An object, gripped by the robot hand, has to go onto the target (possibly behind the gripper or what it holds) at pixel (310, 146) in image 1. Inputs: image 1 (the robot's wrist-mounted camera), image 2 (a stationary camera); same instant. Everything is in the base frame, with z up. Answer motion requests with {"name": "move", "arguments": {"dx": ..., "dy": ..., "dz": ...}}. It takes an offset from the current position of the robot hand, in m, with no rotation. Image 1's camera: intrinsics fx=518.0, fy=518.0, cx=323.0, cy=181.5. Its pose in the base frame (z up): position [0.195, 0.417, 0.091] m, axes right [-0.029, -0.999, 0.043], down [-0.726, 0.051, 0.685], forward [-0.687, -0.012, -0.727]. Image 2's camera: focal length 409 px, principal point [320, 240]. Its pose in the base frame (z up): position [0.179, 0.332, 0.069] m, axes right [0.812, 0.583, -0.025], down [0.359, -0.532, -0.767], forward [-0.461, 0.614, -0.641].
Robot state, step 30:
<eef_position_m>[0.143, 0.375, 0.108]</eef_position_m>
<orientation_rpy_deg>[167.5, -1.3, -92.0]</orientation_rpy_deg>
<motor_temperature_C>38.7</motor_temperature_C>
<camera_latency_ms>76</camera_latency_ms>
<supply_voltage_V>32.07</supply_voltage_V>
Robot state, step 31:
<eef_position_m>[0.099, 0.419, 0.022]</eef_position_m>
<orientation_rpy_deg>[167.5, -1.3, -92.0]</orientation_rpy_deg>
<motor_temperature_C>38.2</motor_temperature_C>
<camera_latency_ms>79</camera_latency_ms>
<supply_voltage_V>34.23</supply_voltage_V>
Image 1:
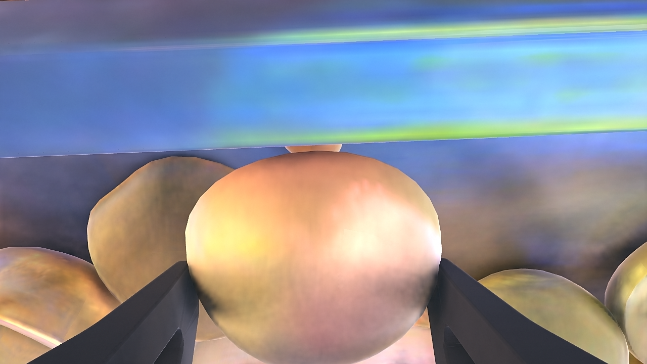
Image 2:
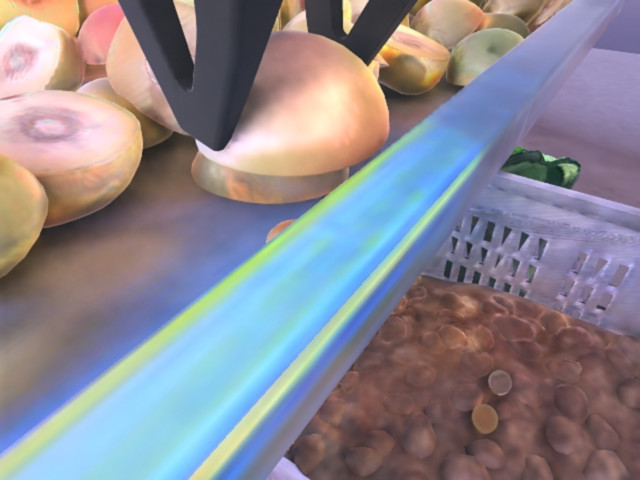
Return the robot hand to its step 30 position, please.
{"name": "move", "arguments": {"dx": 0.044, "dy": -0.044, "dz": 0.086}}
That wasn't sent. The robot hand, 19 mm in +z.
{"name": "move", "arguments": {"dx": 0.000, "dy": 0.000, "dz": 0.019}}
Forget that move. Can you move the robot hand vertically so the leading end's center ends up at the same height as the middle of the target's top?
{"name": "move", "arguments": {"dx": 0.000, "dy": 0.000, "dz": -0.036}}
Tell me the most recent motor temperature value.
38.2 C
